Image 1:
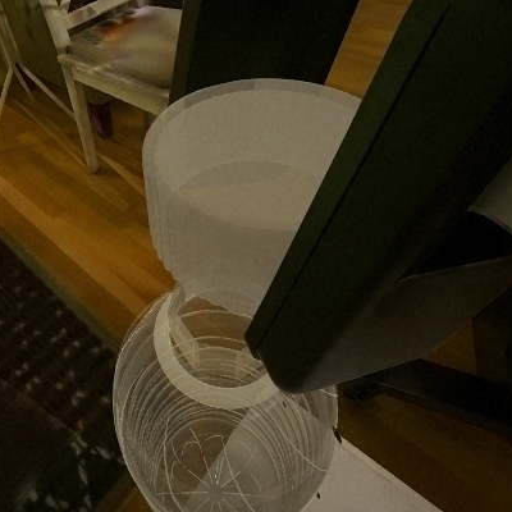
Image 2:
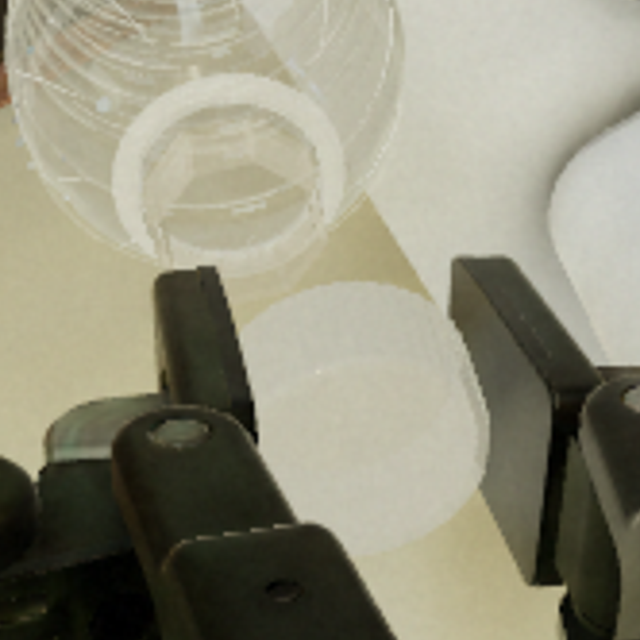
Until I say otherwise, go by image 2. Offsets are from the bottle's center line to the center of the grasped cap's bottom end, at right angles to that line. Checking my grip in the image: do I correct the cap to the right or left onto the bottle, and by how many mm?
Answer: Left, 8.2 mm
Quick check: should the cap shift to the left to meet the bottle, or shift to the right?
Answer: It should shift to the left.
